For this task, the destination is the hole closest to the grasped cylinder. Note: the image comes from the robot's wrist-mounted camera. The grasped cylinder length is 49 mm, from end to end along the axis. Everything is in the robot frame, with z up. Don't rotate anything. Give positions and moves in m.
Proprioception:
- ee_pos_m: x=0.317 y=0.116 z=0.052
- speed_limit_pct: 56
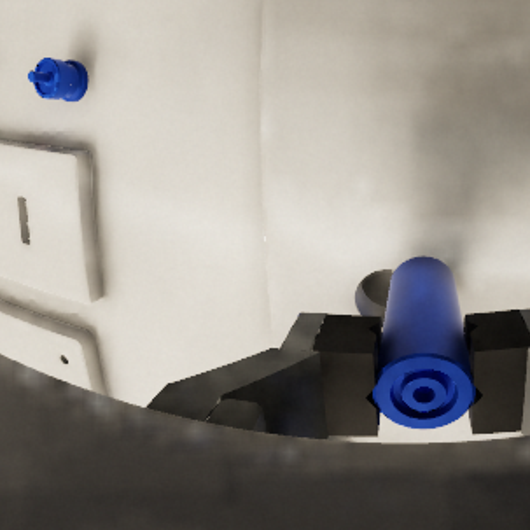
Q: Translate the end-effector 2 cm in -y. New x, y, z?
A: x=0.317 y=0.096 z=0.052
